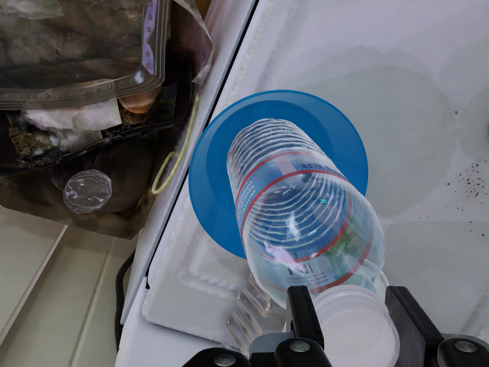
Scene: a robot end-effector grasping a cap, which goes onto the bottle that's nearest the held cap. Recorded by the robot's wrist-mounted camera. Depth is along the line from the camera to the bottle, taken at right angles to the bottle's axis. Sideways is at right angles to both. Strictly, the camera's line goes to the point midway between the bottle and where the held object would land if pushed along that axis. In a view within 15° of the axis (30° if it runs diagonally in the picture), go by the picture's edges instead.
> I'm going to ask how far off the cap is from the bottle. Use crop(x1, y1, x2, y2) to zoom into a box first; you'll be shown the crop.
crop(220, 197, 390, 367)
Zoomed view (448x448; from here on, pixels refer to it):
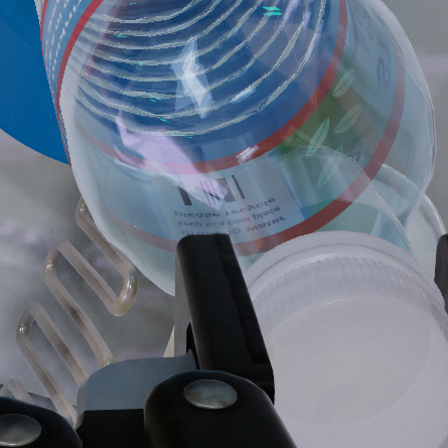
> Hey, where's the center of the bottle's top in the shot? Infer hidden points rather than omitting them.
(331, 279)
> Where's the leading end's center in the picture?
(333, 337)
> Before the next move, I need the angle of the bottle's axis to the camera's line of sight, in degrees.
35.9°
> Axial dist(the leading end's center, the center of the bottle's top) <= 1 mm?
no
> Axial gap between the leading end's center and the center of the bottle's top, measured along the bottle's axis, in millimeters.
19.4 mm
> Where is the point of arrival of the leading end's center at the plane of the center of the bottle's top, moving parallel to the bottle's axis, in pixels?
(290, 256)
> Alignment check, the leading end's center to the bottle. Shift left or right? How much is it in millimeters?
right, 3.5 mm
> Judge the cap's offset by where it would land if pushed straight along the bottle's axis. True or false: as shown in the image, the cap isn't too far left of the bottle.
False
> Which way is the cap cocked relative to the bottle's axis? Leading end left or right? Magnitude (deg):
right, 3.3°
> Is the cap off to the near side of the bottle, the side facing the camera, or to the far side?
near
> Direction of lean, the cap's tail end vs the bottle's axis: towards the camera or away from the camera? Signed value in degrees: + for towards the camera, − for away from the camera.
8.6
